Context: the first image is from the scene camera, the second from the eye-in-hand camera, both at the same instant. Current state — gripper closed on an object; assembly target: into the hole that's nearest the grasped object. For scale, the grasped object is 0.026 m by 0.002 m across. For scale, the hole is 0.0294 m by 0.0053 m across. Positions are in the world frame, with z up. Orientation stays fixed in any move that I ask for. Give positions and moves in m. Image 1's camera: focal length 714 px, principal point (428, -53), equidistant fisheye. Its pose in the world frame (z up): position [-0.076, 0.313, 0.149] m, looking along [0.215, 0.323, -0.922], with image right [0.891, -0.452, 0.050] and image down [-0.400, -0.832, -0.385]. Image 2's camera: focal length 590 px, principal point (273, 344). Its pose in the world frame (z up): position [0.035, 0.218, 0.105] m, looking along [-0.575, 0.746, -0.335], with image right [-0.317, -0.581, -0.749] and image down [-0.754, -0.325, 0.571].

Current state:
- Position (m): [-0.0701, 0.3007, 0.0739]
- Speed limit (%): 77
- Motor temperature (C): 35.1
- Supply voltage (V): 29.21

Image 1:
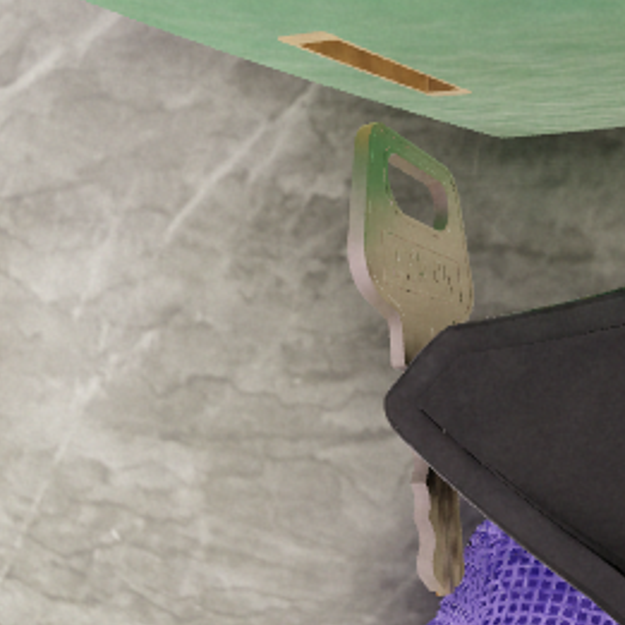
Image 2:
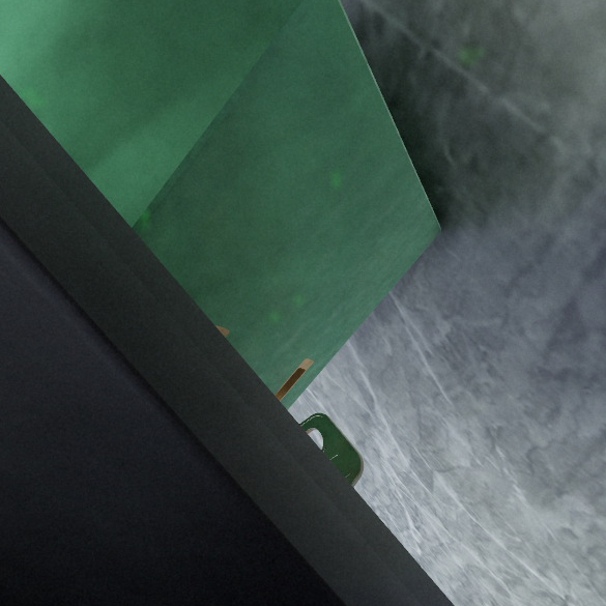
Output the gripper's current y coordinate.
0.3007 m
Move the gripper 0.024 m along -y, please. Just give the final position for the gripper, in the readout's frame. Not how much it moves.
[-0.0701, 0.2767, 0.0739]
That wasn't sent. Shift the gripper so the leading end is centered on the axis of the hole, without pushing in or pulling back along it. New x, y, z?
[-0.0725, 0.3020, 0.0732]
